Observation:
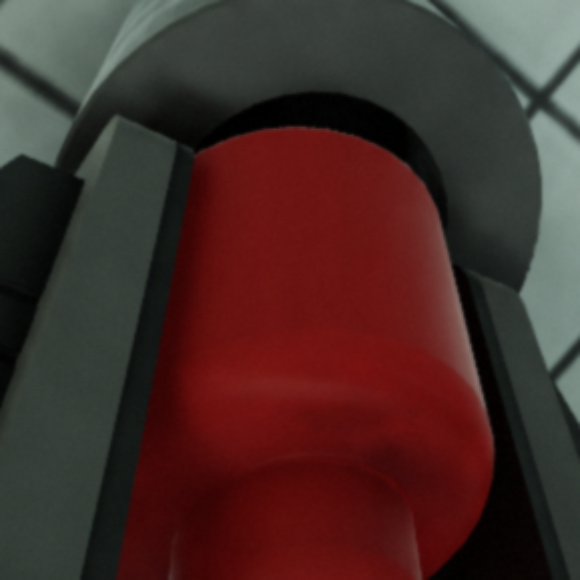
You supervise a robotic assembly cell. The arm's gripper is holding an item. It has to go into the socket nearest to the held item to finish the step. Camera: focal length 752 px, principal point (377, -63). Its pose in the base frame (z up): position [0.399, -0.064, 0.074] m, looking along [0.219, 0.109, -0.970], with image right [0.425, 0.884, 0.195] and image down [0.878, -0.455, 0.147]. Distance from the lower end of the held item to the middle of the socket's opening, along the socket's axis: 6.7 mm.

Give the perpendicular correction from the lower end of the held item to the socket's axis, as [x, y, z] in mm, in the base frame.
[2.9, 1.3, 0.0]

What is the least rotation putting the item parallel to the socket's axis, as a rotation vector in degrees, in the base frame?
[-9, -10, 0]

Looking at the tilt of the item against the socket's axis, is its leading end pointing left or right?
right

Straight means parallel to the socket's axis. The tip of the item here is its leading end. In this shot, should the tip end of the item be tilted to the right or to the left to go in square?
It should be tilted to the left.

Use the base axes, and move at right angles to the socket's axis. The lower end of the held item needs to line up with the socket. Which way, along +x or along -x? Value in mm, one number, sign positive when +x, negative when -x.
2.9

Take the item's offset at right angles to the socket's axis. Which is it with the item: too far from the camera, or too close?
Too close to the camera, 2.4 mm.

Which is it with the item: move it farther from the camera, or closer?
Move it farther from the camera, 2.4 mm.

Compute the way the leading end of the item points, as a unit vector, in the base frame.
[-0.18, 0.16, -0.97]

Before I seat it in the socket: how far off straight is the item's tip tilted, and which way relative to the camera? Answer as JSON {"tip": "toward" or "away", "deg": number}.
{"tip": "toward", "deg": 13}

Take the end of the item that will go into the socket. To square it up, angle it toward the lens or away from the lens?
Away from the lens

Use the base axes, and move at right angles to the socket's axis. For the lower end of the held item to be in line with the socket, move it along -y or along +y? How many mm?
1.3 mm +y
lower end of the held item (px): (289, 250)
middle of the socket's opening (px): (308, 230)
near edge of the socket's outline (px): (285, 94)
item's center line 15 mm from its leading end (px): (292, 403)
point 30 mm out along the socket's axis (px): (359, 479)
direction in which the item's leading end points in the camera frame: [-0.12, -0.37, 0.92]
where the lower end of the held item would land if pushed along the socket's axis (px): (283, 213)
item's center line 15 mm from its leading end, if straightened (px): (306, 363)
